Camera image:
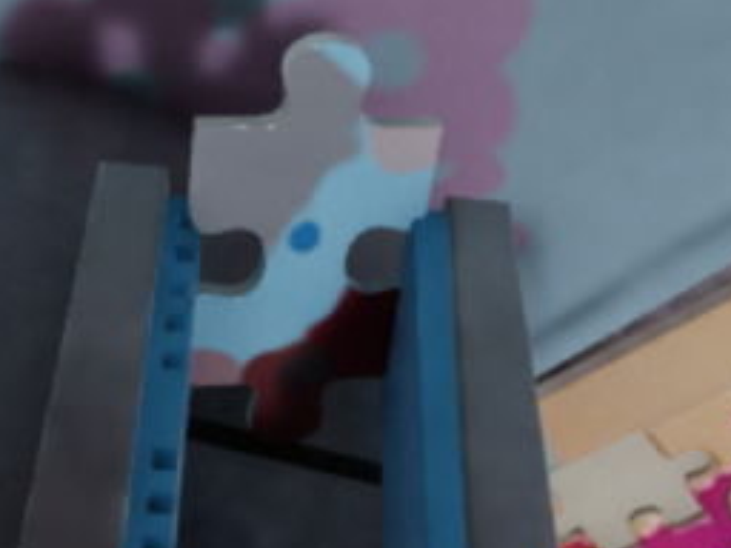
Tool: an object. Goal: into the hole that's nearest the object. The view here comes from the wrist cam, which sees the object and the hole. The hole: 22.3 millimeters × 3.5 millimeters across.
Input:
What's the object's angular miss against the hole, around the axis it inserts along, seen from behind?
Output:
10 degrees counterclockwise
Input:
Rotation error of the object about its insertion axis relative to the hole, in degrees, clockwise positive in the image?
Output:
-10
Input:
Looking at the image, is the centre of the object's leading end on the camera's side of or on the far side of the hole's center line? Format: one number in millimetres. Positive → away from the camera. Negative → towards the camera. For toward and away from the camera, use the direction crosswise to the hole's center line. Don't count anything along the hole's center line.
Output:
-2.3
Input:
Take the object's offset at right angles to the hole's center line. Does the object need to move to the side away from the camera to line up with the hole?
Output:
Yes
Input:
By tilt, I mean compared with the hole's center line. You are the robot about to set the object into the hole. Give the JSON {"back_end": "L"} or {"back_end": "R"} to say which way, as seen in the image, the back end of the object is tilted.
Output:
{"back_end": "L"}
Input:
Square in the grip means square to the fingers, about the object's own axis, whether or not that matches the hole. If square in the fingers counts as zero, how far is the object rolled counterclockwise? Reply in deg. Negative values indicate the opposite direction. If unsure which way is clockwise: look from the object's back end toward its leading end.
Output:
+12
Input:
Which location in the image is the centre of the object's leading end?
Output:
(282, 438)
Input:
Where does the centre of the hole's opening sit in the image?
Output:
(288, 452)
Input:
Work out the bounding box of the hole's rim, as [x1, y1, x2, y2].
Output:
[179, 413, 393, 489]
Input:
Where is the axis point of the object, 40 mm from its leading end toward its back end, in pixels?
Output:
(328, 58)
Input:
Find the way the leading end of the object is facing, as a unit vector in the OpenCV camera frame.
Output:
[-0.13, 0.79, 0.60]
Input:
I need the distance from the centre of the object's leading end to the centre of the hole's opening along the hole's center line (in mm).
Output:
3.1 mm
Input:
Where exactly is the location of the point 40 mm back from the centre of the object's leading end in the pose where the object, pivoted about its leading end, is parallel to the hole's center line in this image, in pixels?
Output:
(441, 90)
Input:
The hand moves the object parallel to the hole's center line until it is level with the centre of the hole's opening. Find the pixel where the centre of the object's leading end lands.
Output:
(272, 460)
